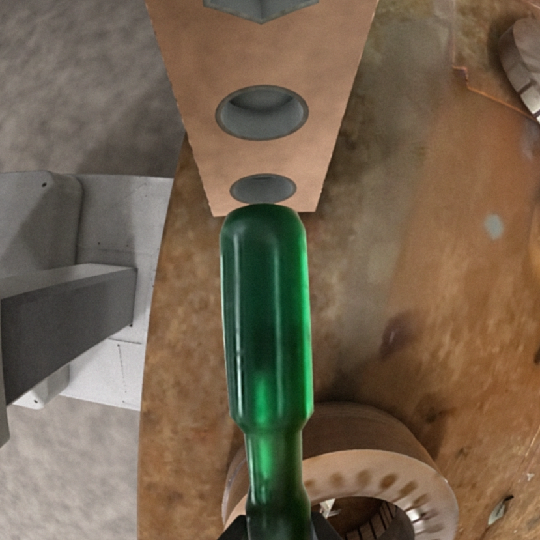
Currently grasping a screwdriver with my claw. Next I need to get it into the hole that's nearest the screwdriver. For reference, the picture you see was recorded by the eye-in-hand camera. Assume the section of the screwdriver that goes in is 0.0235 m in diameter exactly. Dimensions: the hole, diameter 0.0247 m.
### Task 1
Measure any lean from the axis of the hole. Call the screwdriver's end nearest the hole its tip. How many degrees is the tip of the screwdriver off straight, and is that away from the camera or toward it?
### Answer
5.5°, toward the camera
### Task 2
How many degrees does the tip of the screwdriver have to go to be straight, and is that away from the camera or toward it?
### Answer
5.5°, away from the camera
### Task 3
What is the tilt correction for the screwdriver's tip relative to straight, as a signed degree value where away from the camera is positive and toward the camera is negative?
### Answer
+5.5°
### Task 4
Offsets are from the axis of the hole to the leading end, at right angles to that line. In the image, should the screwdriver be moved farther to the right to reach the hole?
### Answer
Yes
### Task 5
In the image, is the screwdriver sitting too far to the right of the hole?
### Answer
No
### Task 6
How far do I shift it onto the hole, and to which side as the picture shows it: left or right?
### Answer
1.6 mm to the right
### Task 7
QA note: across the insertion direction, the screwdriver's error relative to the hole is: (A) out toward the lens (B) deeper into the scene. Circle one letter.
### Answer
B
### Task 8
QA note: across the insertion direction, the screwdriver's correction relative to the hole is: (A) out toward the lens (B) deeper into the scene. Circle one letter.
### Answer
A
